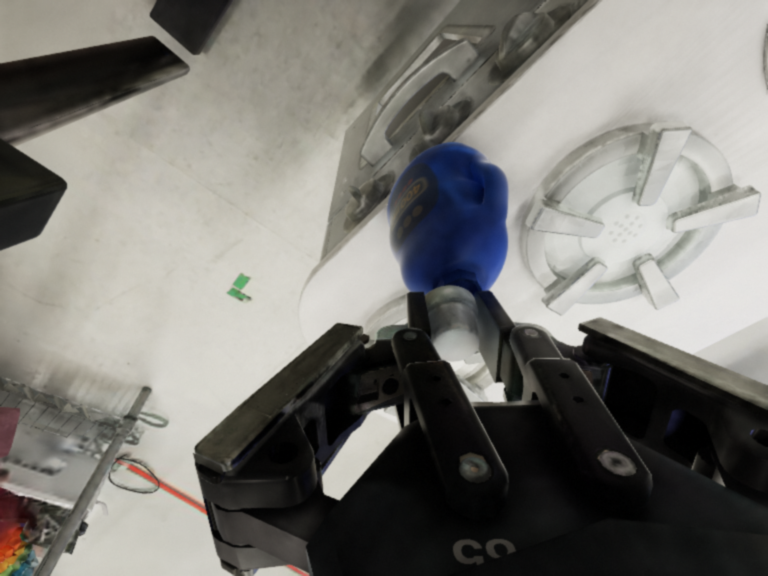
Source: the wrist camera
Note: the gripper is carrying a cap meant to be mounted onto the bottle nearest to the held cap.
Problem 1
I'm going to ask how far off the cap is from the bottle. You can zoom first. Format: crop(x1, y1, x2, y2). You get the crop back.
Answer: crop(350, 230, 500, 380)
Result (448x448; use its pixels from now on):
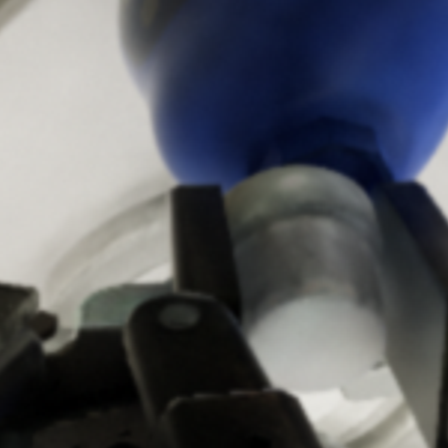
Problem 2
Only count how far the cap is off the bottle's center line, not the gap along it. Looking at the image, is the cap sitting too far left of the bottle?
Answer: Yes
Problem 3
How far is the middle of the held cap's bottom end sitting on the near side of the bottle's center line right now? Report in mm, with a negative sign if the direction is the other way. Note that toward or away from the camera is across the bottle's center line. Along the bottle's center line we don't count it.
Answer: -2
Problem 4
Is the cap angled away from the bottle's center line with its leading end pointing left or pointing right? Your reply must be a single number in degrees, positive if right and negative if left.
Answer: 0
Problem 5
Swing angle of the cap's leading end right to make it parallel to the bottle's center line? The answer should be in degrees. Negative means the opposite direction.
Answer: 0
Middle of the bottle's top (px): [331, 198]
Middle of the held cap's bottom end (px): [289, 230]
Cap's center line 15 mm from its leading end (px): [305, 301]
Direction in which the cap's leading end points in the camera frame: [-0.02, -0.60, 0.80]
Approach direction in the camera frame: [-0.02, -0.61, 0.79]
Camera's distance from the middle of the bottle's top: 17.7 cm
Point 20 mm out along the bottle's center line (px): [357, 293]
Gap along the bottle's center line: 2 mm
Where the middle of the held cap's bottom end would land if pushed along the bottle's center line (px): [287, 219]
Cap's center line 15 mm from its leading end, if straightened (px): [305, 302]
